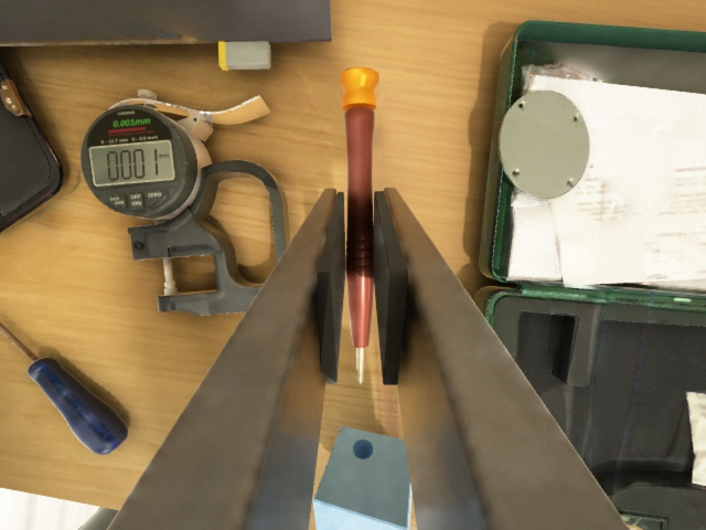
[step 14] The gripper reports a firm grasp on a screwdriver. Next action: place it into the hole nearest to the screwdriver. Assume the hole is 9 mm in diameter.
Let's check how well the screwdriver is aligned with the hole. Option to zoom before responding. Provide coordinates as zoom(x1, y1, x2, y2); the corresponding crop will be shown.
zoom(270, 340, 460, 530)
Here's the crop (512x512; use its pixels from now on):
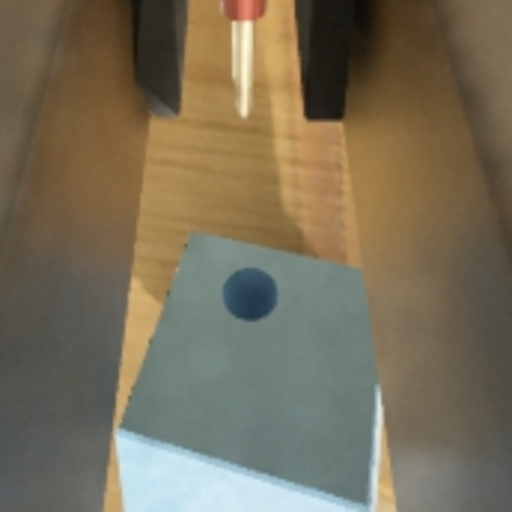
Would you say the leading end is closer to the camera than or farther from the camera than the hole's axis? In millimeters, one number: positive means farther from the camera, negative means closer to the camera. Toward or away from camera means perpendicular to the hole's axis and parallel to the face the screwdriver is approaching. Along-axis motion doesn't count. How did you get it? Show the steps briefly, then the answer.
Leading end at [244, 120], hole at [250, 293]
Gap along the axis ≈ 31.5 mm
Pushed straight in, it lands at [249, 275]
Its miss has a component of 18.1 px farther from the camera
Scale that way ≈ 5.76 px/mm
Offset = 18.1 / 5.76 = 3.1 mm
Answer: 3.1
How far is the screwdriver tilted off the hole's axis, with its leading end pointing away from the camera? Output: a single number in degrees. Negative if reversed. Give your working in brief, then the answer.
Leading end at [244, 120]
10 mm back along its center line: [244, 64]
If it were straight, that would be at [242, 65]
The difference has a component of 0.8 px farther from the camera
At about 4.44 px/mm, that's 0.8 / 4.44 = 0.2 mm
Its tail end leans asin(0.2 / 10) = 1° that way, so its leading end points closer to the camera
Answer: -1
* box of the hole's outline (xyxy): [222, 268, 278, 320]
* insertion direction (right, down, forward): [0.03, 0.95, 0.31]
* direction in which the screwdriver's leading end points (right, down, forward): [0.01, 0.96, 0.29]
